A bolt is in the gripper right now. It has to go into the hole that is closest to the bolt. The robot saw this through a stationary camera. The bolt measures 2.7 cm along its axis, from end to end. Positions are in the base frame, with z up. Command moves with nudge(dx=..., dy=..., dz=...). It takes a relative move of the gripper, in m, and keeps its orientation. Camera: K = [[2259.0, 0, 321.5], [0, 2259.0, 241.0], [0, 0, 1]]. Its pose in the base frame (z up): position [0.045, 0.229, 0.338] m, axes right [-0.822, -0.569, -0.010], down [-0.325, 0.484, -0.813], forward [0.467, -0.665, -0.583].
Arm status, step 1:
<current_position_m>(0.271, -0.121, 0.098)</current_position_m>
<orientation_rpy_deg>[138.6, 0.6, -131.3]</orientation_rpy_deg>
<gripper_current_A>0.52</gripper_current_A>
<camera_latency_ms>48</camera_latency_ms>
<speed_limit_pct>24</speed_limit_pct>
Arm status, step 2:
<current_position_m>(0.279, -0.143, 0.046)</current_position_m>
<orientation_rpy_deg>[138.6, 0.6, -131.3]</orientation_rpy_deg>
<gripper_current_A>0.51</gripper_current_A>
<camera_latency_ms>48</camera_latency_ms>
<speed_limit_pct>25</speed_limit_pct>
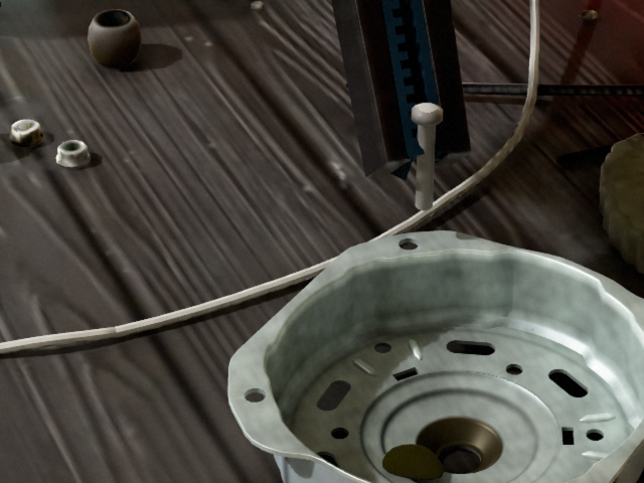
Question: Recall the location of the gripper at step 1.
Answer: (0.271, -0.121, 0.098)

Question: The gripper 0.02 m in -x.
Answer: nudge(dx=-0.020, dy=0.000, dz=0.000)
